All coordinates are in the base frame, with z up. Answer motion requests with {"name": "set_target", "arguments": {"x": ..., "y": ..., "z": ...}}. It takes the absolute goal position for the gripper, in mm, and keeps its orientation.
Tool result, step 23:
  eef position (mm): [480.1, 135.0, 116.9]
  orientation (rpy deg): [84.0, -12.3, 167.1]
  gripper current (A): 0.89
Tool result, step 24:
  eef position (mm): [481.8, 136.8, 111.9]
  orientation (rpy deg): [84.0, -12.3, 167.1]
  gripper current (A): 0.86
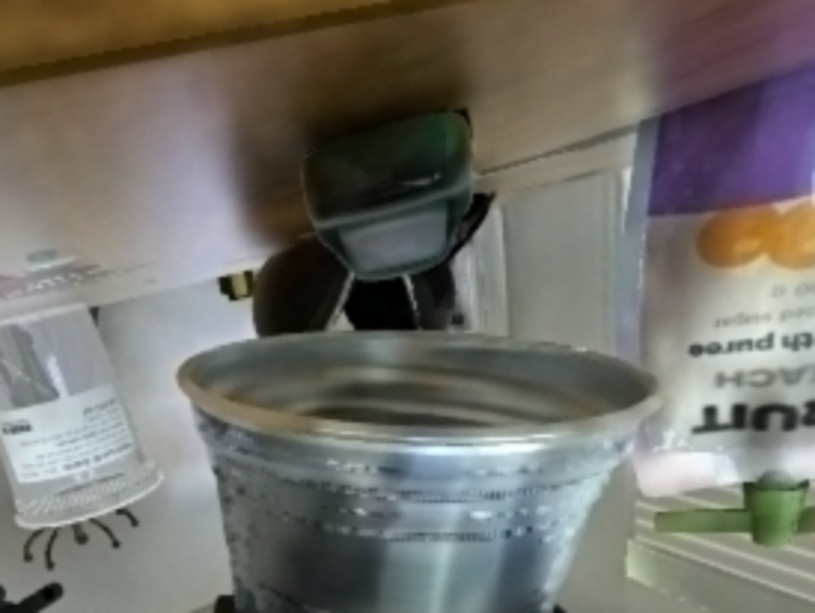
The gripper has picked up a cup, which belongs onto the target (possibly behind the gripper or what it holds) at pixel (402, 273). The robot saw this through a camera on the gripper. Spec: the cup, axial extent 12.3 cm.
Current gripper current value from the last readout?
0.86 A
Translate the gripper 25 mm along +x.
{"name": "set_target", "arguments": {"x": 506.8, "y": 136.8, "z": 111.9}}
